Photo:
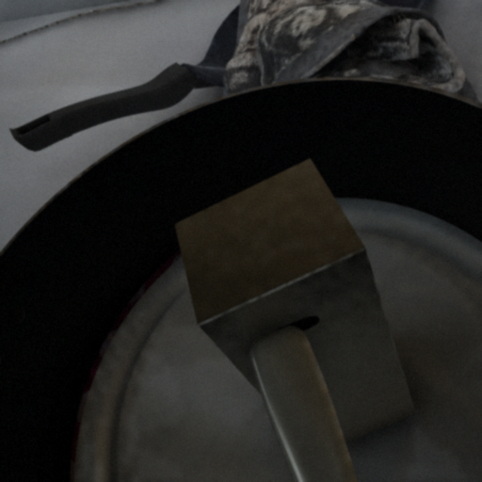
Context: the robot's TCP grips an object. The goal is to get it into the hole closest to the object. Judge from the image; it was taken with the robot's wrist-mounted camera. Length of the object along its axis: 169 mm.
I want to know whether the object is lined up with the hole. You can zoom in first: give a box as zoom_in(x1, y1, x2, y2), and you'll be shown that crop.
zoom_in(130, 212, 400, 482)
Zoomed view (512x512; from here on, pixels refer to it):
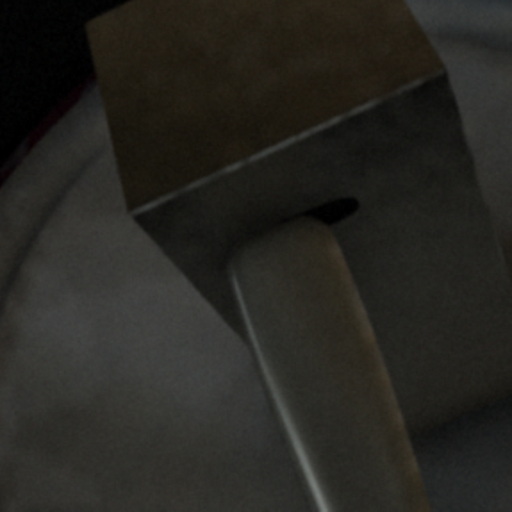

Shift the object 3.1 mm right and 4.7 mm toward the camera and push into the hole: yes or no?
No. That move goes the wrong way. Swing the object's tail end 8° toward the camera, pivoting on its leading end. Move the object 3.1 mm right and 4.7 mm away from the camera. Then slide it straight in.
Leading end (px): [270, 230]
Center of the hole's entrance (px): [295, 228]
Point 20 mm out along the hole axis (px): [347, 365]
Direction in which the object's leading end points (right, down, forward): [-0.28, -0.76, 0.59]
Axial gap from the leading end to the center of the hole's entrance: 2.0 mm
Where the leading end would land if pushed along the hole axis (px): [266, 218]
